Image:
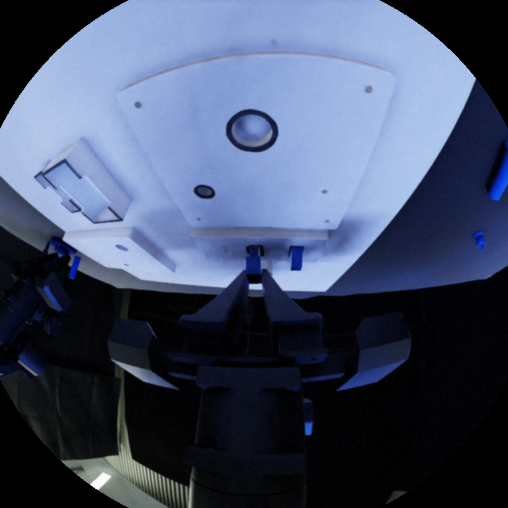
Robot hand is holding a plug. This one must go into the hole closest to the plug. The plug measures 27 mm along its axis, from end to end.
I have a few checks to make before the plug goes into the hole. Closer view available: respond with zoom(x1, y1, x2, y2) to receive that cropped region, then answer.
zoom(210, 220, 310, 320)
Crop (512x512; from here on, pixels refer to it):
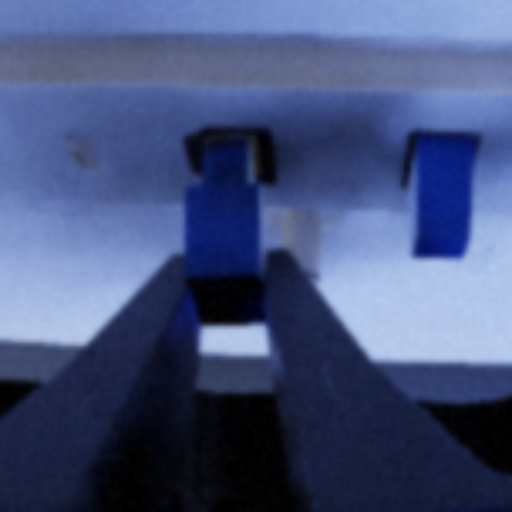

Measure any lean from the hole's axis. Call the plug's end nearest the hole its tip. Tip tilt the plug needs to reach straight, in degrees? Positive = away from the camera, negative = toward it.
-7°

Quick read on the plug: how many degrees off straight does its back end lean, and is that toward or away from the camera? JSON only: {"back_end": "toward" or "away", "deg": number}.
{"back_end": "toward", "deg": 7}

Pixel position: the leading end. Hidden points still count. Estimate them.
(229, 162)

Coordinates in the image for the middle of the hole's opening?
(232, 156)

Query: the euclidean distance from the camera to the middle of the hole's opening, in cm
17.8 cm

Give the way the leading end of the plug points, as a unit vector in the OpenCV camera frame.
[0.00, -0.86, 0.51]

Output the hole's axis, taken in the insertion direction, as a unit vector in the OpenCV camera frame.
[0.08, -0.91, 0.41]

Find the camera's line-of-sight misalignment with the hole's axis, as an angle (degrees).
65

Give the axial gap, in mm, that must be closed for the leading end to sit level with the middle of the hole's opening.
2.0 mm

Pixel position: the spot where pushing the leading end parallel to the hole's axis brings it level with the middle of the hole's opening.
(230, 152)
